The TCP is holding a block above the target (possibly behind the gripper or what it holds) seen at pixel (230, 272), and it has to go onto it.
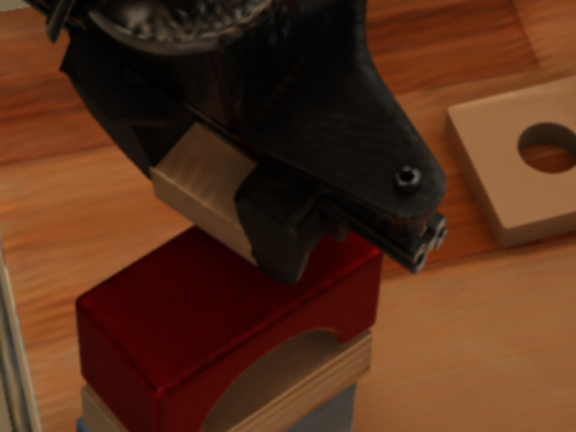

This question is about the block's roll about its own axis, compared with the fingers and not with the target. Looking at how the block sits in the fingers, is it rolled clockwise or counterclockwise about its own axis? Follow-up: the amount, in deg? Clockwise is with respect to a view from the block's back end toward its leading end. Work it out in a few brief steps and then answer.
Across its leading end, its midline runs from (196, 146) to (304, 218)
Square in the fingers, that would run from (197, 145) to (303, 219)
So it's rolled about 2° counterclockwise
So: 2° counterclockwise
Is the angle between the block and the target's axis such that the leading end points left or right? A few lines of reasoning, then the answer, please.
Leading end at (250, 182)
10 mm back along its center line: (248, 160)
If it were straight, that would be at (250, 153)
The difference has a component of 2.8 px left
At about 4.78 px/mm, that's 2.8 / 4.78 = 0.6 mm
Its back end leans asin(0.6 / 10) = 3° that way, so its leading end points right
So: right
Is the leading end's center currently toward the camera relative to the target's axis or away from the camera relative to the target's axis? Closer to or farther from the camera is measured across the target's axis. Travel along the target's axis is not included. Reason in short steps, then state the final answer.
Leading end at (250, 182), target at (230, 272)
Gap along the axis ≈ 7.5 mm
Pushed straight on, it lands at (249, 203)
Its miss has a component of 69.6 px away from the camera
Scale that way ≈ 3.81 px/mm
Offset = 69.6 / 3.81 = 18.3 mm
So: away
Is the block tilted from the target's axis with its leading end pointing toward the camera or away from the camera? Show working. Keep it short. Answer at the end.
If it were straight, the block would be seen about 37° from end-on
It's seen about 27° from end-on
Its back end leans 37 - 27 = 10° toward the camera, so its leading end points away from the camera
So: away
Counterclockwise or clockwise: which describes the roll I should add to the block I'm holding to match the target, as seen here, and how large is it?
Clockwise, 14°.
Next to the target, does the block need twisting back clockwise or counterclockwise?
clockwise
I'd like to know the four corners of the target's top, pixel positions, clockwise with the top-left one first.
(70, 297), (297, 157), (387, 247), (158, 397)
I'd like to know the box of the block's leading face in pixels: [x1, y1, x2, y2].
[152, 96, 347, 271]
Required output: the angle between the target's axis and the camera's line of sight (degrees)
35
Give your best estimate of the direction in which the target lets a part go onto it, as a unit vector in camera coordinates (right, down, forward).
[0.00, 0.61, 0.80]
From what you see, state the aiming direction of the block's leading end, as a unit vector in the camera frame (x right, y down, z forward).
[0.06, 0.45, 0.89]
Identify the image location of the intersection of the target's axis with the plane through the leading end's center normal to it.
(231, 251)
